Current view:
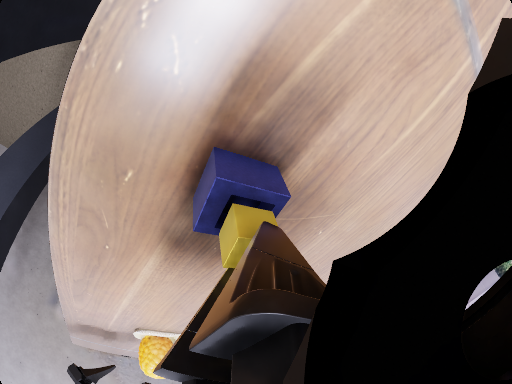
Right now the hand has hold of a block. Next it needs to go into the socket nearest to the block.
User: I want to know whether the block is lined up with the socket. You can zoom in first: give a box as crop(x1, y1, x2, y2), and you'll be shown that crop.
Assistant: crop(170, 160, 300, 290)
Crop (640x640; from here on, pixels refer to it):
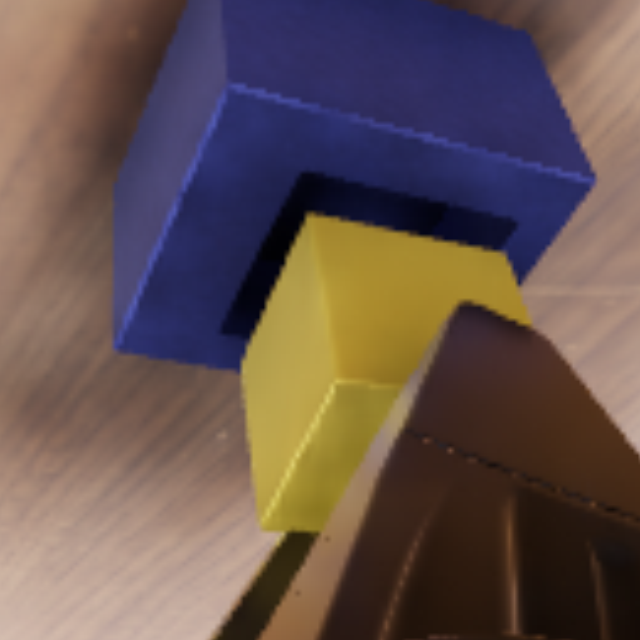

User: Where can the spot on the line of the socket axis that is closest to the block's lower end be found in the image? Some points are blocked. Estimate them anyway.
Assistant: [371, 308]

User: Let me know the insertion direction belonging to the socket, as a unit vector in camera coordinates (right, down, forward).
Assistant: [-0.19, -0.65, 0.73]

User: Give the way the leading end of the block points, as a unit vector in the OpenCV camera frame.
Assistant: [-0.19, -0.59, 0.78]

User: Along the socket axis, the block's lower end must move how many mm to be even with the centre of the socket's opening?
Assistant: 4.7 mm

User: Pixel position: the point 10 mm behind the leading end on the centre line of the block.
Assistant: [384, 372]

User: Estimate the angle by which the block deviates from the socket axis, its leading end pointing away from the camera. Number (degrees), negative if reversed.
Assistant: 4

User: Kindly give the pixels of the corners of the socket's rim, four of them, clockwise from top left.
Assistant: [301, 169], [520, 221], [416, 366], [216, 333]

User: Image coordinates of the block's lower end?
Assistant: [370, 309]

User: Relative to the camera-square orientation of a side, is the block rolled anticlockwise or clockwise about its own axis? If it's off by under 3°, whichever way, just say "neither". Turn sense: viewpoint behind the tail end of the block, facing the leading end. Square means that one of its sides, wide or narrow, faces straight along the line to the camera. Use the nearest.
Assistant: clockwise

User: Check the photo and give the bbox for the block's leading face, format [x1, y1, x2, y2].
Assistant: [239, 209, 507, 391]

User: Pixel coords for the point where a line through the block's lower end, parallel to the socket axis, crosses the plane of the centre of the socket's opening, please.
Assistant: [364, 280]

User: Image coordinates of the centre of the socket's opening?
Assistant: [365, 279]

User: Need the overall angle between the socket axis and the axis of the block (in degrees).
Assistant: 4°
